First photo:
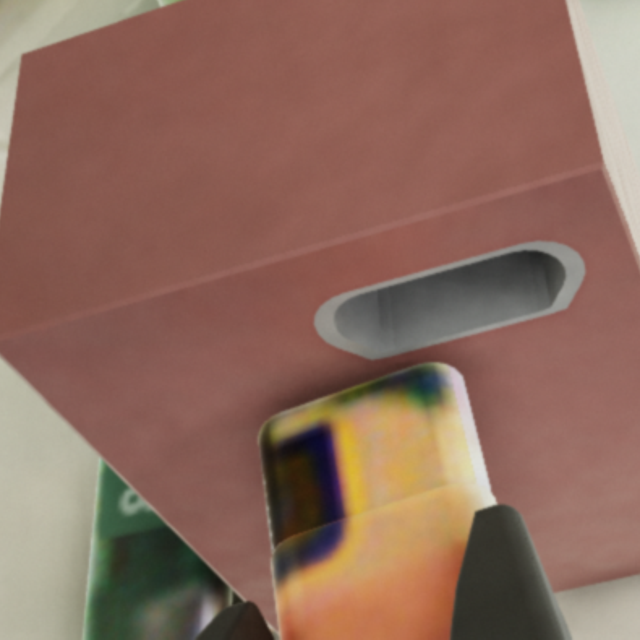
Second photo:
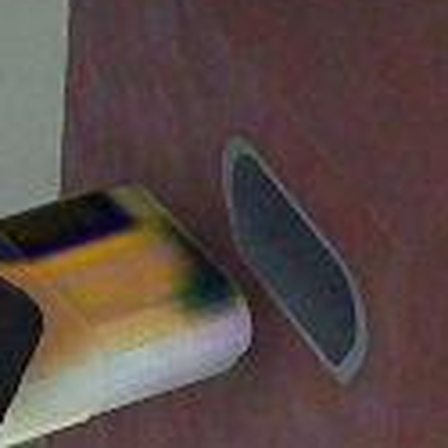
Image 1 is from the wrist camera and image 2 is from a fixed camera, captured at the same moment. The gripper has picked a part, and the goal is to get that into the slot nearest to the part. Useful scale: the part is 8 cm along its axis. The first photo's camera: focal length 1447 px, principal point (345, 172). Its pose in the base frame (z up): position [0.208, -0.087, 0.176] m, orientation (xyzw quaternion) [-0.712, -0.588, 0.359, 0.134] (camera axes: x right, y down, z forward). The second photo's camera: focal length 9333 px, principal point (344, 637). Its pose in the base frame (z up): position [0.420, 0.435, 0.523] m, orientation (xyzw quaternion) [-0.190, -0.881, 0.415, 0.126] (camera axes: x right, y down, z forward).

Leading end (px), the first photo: (361, 407)
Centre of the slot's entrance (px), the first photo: (450, 303)
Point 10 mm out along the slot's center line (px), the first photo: (461, 389)
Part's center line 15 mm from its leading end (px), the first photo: (385, 537)
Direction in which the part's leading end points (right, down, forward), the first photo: [-0.15, -0.72, 0.68]
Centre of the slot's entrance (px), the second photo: (292, 260)
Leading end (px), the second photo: (187, 271)
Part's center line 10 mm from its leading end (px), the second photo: (85, 305)
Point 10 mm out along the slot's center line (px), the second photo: (184, 287)
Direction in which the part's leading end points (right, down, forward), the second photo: [0.85, -0.30, 0.44]
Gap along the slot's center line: 2.9 mm
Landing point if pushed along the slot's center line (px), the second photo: (218, 264)
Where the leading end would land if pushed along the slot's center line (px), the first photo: (359, 383)
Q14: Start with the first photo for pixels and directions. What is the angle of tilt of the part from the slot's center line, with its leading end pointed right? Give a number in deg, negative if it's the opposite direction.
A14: -5.4
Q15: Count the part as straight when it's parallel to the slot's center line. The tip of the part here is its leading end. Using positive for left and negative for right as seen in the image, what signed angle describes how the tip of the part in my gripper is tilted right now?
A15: 5.4°
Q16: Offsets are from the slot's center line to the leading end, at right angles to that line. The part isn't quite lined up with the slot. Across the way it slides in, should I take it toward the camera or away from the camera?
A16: toward
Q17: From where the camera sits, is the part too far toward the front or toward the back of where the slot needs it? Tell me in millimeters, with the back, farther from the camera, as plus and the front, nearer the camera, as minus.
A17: +12.4 mm
